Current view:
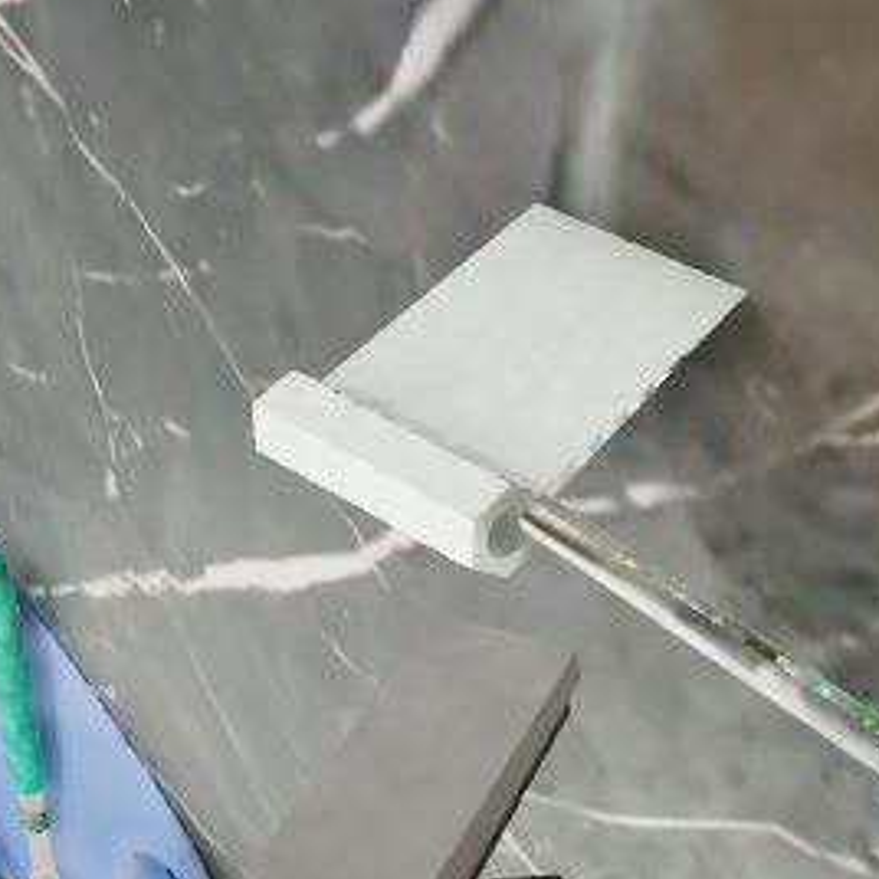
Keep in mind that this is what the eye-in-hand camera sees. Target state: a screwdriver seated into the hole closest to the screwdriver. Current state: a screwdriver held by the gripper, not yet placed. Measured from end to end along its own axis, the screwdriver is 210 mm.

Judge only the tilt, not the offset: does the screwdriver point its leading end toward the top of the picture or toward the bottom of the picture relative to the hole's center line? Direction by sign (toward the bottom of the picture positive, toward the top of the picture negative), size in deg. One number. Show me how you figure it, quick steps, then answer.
Leading end at [533, 510]
50 mm back along its center line: [843, 727]
If it were straight, that would be at [858, 681]
The difference has a component of 47.8 px toward the bottom of the picture
At about 9.05 px/mm, that's 47.8 / 9.05 = 5.3 mm
Its rear end leans asin(5.3 / 50) = 6° that way, so its leading end points toward the top of the picture
=> -6
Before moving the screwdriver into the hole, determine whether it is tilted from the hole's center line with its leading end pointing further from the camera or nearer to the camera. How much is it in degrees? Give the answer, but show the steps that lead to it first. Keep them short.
Leading end at [533, 510]
50 mm back along its center line: [843, 727]
If it were straight, that would be at [858, 681]
The difference has a component of 11.8 px further from the camera
At about 3.97 px/mm, that's 11.8 / 3.97 = 3.0 mm
Its rear end leans asin(3.0 / 50) = 3° that way, so its leading end points nearer to the camera
=> nearer, 3°
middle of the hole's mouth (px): [508, 532]
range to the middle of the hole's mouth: 20.1 cm
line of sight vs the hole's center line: 50°
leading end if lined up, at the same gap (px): [520, 538]
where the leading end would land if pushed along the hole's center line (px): [522, 504]
